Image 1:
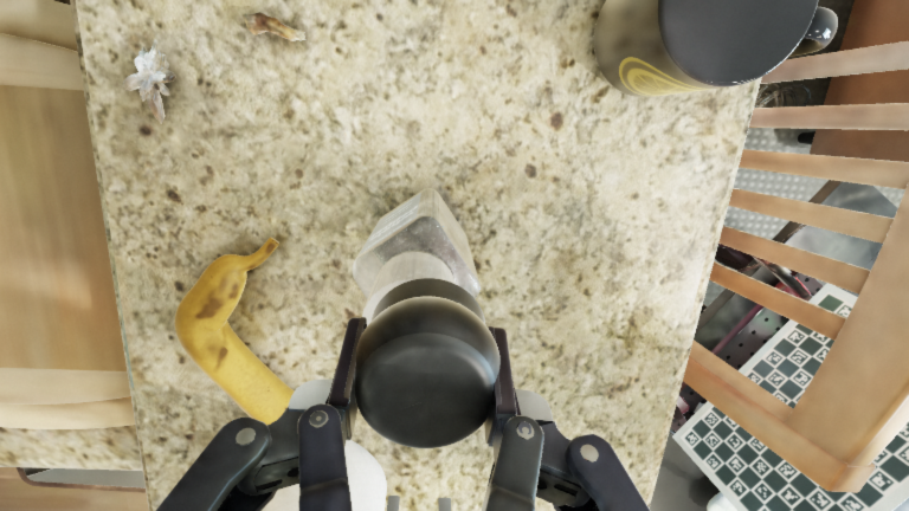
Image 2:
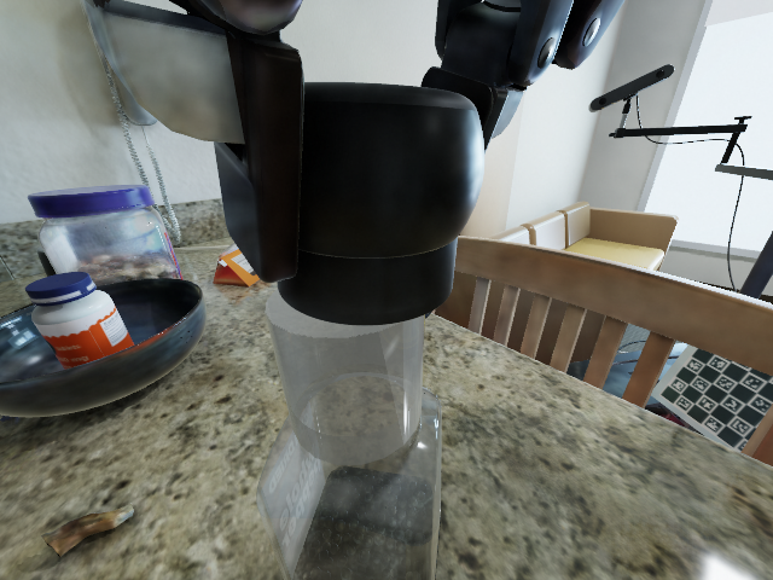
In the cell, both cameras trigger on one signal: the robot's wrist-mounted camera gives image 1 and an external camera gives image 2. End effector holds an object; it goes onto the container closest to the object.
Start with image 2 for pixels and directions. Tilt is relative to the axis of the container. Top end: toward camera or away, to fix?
away
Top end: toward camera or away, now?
toward
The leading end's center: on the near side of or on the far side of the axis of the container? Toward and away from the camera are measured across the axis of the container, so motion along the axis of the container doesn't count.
far side
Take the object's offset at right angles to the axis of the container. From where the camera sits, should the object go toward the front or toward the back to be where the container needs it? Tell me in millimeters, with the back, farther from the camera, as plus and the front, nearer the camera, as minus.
-4.3 mm
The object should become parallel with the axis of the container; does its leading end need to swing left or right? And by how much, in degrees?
right, 3.0 degrees
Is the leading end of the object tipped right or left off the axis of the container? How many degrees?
left, 3.0 degrees
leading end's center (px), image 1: (428, 329)
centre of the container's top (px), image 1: (411, 326)
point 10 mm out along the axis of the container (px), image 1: (409, 337)
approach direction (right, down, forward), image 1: [-0.04, -0.28, 0.96]
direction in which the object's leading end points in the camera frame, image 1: [-0.04, -0.37, 0.93]
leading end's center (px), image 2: (366, 276)
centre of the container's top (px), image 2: (346, 293)
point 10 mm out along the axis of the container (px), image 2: (343, 258)
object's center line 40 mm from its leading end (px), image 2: (366, 111)
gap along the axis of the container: 0.0028 m
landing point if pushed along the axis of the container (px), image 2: (367, 285)
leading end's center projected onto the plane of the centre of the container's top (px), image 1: (428, 326)
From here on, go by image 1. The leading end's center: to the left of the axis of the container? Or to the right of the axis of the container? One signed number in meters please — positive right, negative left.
0.0073
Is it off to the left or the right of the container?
right
